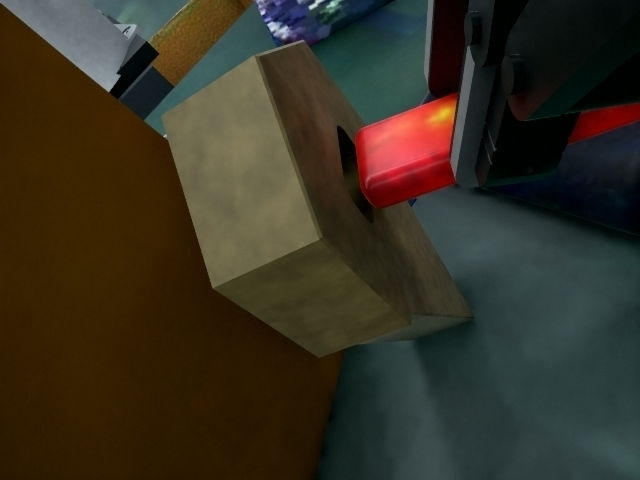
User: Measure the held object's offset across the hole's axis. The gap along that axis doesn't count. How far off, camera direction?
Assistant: 2.8 mm too close to the camera.

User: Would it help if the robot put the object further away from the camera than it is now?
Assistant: Yes

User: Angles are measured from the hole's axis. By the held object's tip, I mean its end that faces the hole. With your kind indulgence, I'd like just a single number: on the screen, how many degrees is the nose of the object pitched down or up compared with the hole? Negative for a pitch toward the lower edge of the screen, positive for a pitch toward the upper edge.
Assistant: +6°

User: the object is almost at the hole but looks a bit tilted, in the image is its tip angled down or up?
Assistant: its tip is angled up.

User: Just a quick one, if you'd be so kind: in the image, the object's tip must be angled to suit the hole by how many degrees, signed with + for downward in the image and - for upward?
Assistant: +6°

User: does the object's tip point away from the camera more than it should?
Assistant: no

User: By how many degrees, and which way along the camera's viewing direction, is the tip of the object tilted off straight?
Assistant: 4° toward the camera
